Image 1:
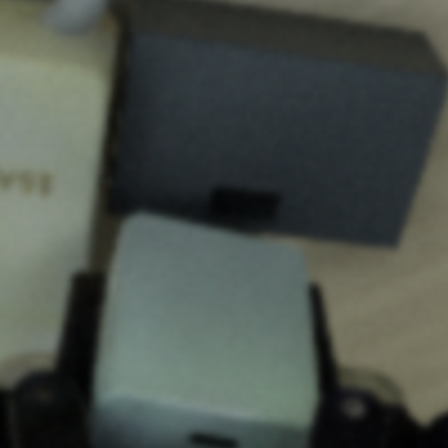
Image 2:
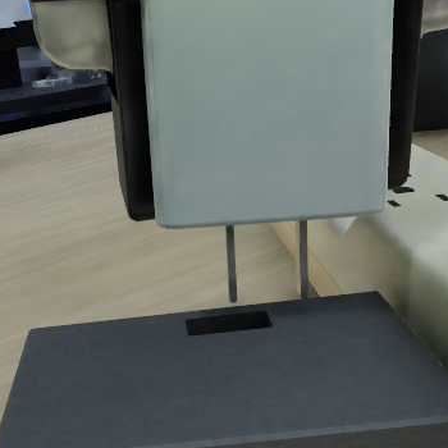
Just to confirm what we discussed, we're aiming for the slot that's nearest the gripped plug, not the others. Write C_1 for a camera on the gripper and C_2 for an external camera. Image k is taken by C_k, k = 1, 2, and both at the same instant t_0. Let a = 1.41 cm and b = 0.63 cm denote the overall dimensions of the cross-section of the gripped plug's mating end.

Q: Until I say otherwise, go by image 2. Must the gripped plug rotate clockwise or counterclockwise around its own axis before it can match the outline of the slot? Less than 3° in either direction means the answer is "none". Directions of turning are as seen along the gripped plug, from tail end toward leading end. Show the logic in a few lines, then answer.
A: Across its leading end, its midline runs from [229, 298] to [306, 294]
Matched to the slot, that would run from [229, 299] to [305, 292]
So it's rolled about 6° clockwise
Final answer: Counterclockwise
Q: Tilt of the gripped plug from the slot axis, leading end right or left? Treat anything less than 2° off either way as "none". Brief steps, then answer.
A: Leading end at [267, 296]
30 mm back along its center line: [260, 129]
If it were straight, that would be at [259, 131]
The difference has a component of 1.4 px right
At about 6.02 px/mm, that's 1.4 / 6.02 = 0.2 mm
Its tail end leans asin(0.2 / 30) = 0° that way
Final answer: none
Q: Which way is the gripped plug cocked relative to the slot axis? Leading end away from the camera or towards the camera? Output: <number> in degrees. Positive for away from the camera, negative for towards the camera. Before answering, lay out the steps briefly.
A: If it were straight, the gripped plug would be seen about 67° from end-on
It's seen about 72° from end-on
Its tail end leans 72 - 67 = 5° away from the camera, so its leading end points towards the camera
Final answer: -5
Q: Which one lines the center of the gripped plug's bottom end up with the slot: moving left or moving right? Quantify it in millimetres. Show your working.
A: Leading end at [267, 296], slot at [228, 323]
Gap along the axis ≈ 3.0 mm
Pushed straight in, it lands at [268, 311]
Its miss has a component of 40.8 px right
Scale that way ≈ 5.52 px/mm
Offset = 40.8 / 5.52 = 7.4 mm
Final answer: Left, 7.4 mm
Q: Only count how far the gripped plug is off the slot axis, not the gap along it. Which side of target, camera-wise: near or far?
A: Far.
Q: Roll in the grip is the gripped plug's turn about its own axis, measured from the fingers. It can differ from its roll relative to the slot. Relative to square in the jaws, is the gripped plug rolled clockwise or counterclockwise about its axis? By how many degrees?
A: Clockwise, 12°
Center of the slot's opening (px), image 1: [244, 204]
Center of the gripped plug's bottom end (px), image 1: [207, 219]
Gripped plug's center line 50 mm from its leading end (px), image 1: [206, 394]
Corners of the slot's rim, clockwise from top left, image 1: [213, 185], [281, 194], [274, 222], [207, 214]
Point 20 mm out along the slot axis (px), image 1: [251, 257]
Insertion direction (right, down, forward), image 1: [0.01, -0.46, 0.89]
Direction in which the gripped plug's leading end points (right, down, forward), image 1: [0.04, -0.54, 0.84]
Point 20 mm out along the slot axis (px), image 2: [220, 217]
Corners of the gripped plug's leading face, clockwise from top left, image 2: [228, 293], [304, 289], [308, 299], [229, 303]
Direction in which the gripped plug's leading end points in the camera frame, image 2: [0.10, 0.95, 0.30]
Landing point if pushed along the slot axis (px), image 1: [206, 212]
